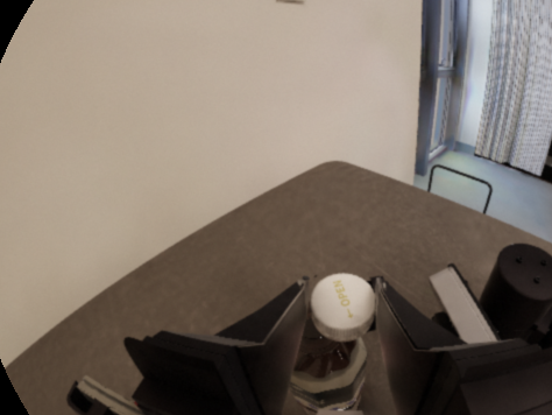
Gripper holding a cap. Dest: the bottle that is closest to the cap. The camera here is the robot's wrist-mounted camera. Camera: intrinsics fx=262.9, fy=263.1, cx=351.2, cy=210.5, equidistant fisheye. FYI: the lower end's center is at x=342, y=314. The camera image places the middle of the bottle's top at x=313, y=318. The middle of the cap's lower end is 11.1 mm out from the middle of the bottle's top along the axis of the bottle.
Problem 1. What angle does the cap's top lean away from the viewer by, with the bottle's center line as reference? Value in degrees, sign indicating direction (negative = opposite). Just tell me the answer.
-6
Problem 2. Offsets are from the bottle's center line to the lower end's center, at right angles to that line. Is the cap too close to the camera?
Yes.
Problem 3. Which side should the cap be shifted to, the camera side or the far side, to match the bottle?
The far side, 5.7 mm.
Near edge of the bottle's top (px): x=314, y=338
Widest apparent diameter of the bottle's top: 46 px
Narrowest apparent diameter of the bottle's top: 38 px
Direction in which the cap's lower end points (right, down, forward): [-0.03, 0.75, 0.66]
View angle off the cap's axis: 26°
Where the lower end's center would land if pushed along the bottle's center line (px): x=343, y=325
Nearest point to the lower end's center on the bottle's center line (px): x=311, y=307
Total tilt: 6°
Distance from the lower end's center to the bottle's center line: 16.3 mm
